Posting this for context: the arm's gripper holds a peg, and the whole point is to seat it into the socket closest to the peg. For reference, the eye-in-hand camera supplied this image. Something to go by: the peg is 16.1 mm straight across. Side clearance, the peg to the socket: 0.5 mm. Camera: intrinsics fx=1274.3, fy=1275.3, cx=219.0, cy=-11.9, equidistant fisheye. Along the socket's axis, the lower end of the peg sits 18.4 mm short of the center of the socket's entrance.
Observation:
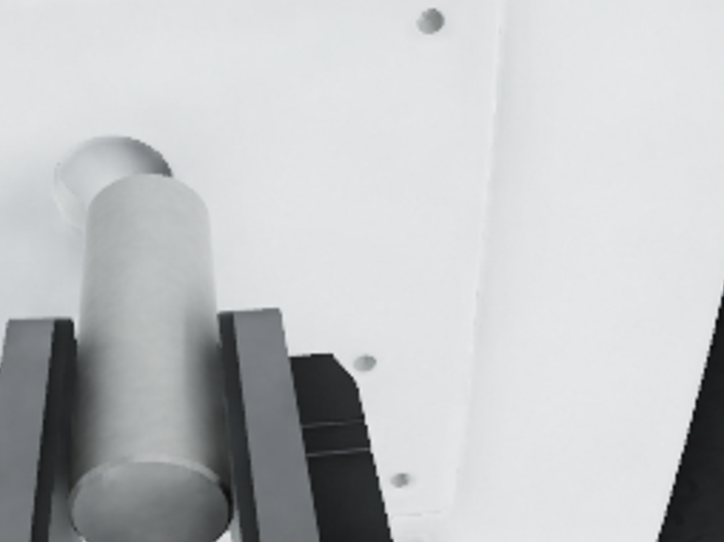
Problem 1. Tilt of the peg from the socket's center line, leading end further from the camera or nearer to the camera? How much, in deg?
0.8° further

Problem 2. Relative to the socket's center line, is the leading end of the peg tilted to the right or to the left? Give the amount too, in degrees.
0.7° right

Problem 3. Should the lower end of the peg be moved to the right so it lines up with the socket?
No

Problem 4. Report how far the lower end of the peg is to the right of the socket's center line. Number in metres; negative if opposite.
+0.0046

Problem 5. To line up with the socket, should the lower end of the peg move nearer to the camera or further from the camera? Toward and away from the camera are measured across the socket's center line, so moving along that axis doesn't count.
Further

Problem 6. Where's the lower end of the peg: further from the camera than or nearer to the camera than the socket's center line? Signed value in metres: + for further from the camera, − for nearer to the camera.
-0.0068

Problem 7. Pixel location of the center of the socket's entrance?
(113, 187)

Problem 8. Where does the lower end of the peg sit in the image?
(147, 224)

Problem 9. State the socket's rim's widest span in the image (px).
121

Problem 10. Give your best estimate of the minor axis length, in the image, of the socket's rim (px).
99

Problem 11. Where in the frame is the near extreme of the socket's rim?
(112, 136)

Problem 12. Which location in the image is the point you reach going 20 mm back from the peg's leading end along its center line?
(148, 323)

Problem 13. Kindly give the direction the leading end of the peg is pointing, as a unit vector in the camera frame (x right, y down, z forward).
[-0.05, -0.41, 0.91]

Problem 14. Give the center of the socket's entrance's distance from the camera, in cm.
18.3 cm

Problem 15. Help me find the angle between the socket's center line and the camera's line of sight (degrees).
34.3

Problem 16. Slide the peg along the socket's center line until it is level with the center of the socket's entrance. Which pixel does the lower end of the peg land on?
(145, 147)

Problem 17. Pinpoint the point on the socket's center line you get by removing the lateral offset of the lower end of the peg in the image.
(112, 266)

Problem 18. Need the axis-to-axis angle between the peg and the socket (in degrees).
1.1

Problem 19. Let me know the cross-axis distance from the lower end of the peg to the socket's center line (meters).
0.0082
